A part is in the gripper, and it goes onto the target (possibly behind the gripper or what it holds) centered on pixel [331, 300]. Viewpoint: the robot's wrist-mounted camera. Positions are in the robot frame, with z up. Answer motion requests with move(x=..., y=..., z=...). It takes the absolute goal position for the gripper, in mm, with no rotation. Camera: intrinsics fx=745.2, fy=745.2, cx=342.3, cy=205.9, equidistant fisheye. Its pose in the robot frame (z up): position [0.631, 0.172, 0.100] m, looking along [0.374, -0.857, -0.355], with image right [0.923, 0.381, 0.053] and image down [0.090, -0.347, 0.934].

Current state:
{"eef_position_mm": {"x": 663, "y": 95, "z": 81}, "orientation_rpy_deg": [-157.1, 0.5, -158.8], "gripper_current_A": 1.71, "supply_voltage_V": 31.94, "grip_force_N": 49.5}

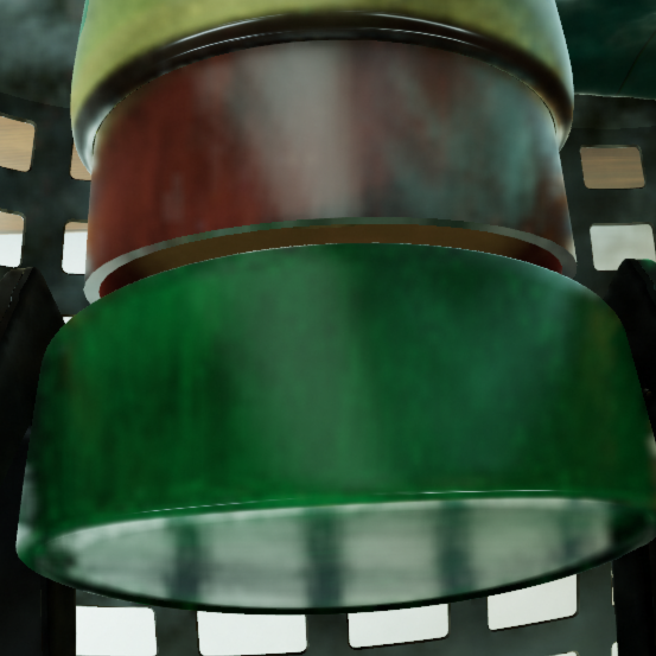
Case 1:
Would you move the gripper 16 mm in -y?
move(x=663, y=79, z=81)

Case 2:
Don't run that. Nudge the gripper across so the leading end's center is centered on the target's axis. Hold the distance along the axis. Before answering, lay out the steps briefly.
Now at {"x": 663, "y": 95, "z": 81}
Move by {"x": 1, "y": -2, "z": 0}
x: 663 + 1 = 664
y: 95 - 2 = 93
z: 81 + 0 = 81
Final answer: move(x=664, y=93, z=81)
